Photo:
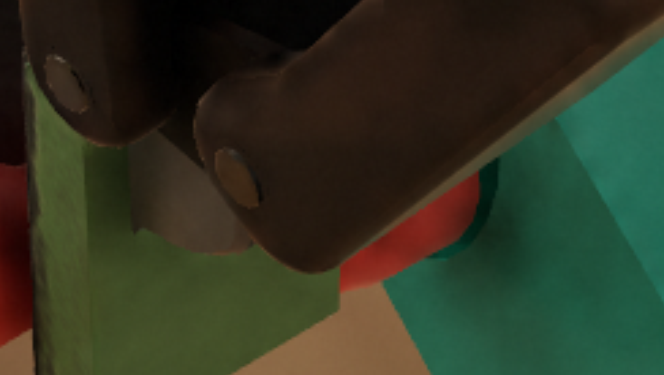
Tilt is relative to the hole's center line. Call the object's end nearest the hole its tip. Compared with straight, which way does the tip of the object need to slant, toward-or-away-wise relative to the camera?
Toward the camera
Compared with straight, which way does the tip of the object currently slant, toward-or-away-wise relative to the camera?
Away from the camera
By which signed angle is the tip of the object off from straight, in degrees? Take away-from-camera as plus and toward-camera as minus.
+14°
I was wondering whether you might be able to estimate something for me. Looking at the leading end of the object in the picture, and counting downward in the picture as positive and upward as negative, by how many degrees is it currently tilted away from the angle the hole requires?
-7°
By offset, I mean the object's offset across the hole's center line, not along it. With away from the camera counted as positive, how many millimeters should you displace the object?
4 mm
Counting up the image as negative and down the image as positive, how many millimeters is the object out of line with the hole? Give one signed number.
+2 mm
